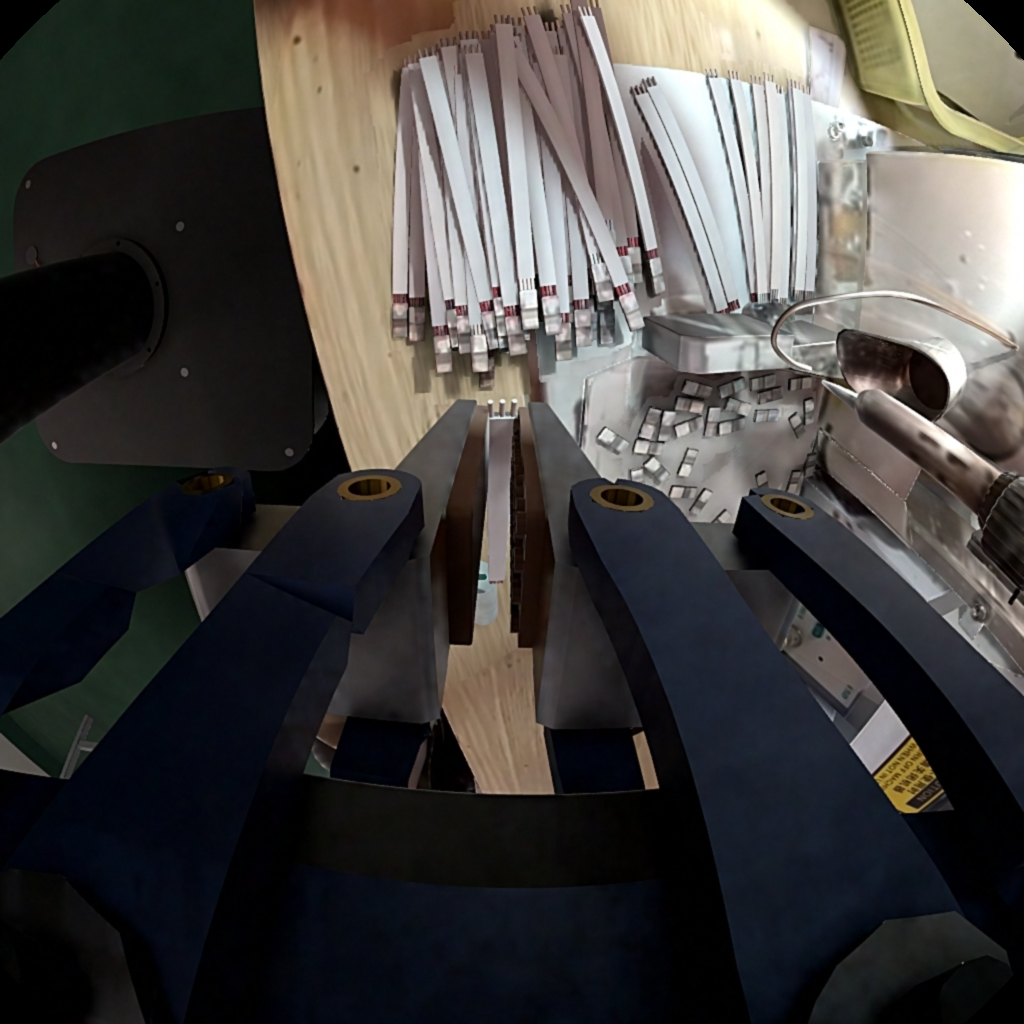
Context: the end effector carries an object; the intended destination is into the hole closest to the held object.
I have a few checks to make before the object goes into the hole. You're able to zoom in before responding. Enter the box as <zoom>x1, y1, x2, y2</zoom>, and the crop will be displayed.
<zoom>440, 540, 540, 640</zoom>
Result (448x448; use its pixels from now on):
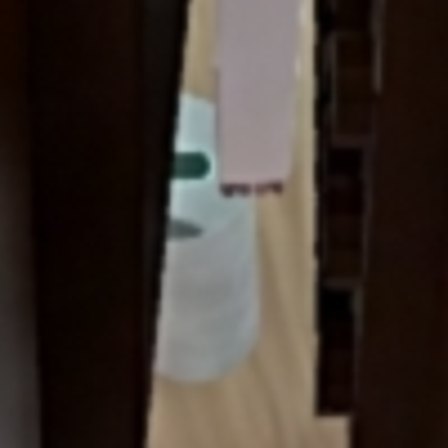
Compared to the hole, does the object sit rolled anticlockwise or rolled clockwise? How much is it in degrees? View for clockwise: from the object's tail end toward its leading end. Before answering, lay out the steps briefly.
Across its leading end, its midline runs from (220, 191) to (284, 188)
Matched to the hole, that would run from (220, 190) to (285, 188)
So it's rolled about 1° anticlockwise
Answer: Anticlockwise, 1°
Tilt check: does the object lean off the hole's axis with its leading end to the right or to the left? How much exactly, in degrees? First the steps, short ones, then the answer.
Leading end at (252, 189)
30 mm back along its center line: (256, 67)
If it were straight, that would be at (247, 53)
The difference has a component of 7.8 px to the right
At about 12.81 px/mm, that's 7.8 / 12.81 = 0.6 mm
Its tail end leans asin(0.6 / 30) = 1° that way, so its leading end points to the left
Answer: Left, 1°
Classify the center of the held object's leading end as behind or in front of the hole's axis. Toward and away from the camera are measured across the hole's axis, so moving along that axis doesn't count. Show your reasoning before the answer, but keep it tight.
Leading end at (252, 189), hole at (172, 166)
Gap along the axis ≈ 17.8 mm
Pushed straight in, it lands at (255, 253)
Its miss has a component of 94.2 px toward the viewer
Scale that way ≈ 9.37 px/mm
Offset = 94.2 / 9.37 = 10.1 mm
Answer: In front
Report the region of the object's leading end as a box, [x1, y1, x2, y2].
[220, 182, 284, 197]
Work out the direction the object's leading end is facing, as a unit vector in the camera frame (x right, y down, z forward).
[-0.04, 0.45, 0.89]
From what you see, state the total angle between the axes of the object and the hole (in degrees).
3°
